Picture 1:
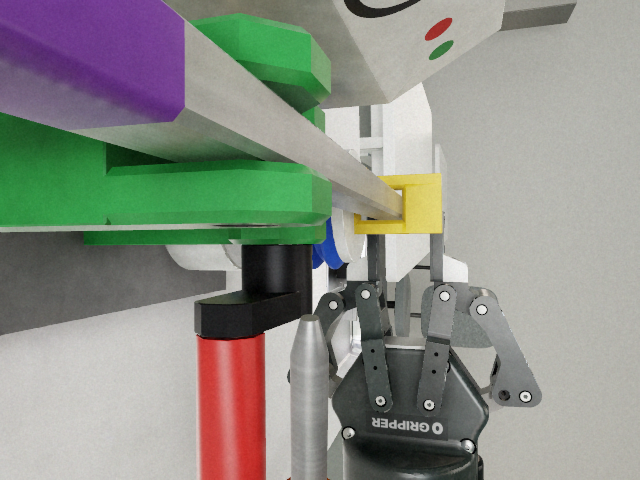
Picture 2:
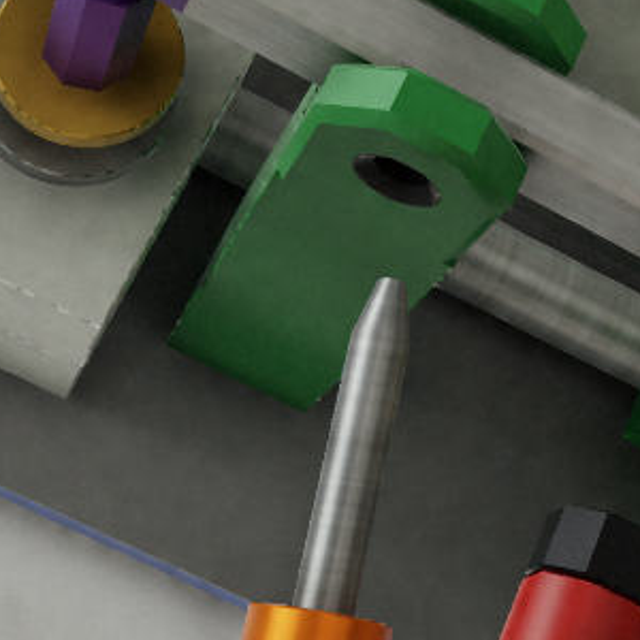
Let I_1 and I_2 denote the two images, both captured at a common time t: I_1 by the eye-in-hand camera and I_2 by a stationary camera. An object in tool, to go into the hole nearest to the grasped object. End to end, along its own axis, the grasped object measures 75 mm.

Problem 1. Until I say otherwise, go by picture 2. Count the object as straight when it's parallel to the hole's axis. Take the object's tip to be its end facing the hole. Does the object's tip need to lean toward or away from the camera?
It needs to lean away from the camera.

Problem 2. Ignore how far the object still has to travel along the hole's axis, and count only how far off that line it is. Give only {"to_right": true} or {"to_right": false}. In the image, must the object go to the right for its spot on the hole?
{"to_right": false}

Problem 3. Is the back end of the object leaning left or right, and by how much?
Right, 13°

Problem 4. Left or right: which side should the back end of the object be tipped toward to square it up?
Left

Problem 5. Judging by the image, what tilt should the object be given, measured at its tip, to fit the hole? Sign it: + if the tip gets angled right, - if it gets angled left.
13°

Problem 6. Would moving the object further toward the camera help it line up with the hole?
No

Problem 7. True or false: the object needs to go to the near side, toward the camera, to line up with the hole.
False

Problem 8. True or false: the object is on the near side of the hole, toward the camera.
True
